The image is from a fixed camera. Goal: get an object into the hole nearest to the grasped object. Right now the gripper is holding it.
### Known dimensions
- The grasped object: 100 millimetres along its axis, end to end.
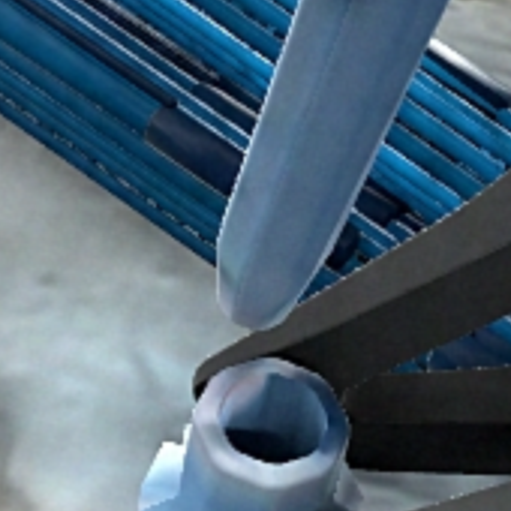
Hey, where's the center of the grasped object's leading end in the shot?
[253, 298]
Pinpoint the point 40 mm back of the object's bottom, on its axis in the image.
[371, 15]
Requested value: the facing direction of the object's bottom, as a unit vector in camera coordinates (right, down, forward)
[-0.26, 0.44, 0.86]
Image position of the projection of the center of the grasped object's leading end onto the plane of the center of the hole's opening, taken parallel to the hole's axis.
[238, 373]
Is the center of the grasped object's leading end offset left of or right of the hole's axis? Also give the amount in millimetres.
Left, 4.2 mm
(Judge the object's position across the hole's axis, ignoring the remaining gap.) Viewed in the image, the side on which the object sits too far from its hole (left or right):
Left
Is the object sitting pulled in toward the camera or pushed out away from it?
Pushed out away from the camera, 4.3 mm.
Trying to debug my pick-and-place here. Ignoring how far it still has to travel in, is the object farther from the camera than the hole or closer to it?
Farther
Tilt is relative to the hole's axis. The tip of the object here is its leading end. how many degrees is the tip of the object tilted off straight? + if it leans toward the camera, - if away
-5°
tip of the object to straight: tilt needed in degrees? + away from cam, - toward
-5°
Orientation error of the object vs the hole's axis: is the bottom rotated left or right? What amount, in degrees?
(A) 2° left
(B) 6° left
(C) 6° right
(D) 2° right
B
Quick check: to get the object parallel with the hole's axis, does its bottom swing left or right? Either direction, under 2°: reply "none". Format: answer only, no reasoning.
Right
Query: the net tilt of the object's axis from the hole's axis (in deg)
8°
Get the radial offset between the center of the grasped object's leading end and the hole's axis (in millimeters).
6.0 mm
